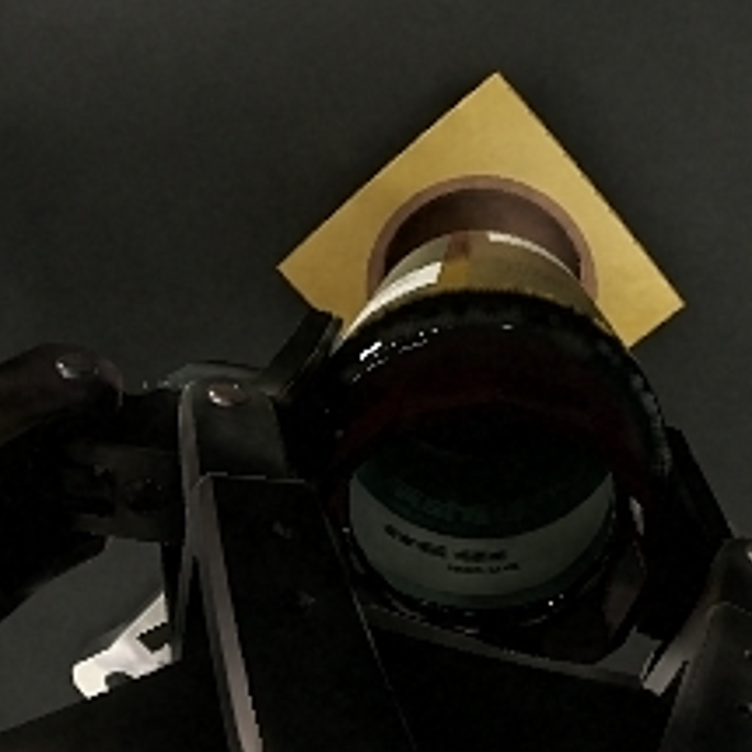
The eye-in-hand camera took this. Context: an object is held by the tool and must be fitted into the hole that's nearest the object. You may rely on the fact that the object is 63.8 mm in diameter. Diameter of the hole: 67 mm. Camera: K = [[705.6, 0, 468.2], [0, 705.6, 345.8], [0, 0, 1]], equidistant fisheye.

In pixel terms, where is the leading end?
(481, 341)
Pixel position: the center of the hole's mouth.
(480, 291)
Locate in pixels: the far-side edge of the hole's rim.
(471, 387)
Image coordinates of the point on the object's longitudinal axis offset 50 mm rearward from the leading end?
(481, 403)
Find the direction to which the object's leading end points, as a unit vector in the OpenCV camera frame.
[0.02, -0.27, 0.96]
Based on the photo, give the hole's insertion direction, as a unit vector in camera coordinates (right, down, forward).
[0.05, -0.34, 0.94]
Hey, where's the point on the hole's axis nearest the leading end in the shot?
(477, 321)
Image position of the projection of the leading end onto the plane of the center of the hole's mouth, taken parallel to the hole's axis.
(484, 308)
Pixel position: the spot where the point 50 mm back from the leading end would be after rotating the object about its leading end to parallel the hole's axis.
(474, 417)
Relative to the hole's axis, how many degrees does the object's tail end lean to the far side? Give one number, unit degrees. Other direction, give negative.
-4
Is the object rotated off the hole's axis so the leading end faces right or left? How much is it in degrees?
Left, 1°
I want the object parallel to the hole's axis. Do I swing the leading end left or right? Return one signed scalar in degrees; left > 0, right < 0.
-1
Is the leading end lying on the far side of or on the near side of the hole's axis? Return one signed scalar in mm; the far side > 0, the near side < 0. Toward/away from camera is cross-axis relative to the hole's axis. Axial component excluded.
6
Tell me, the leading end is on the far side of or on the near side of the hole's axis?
Far side
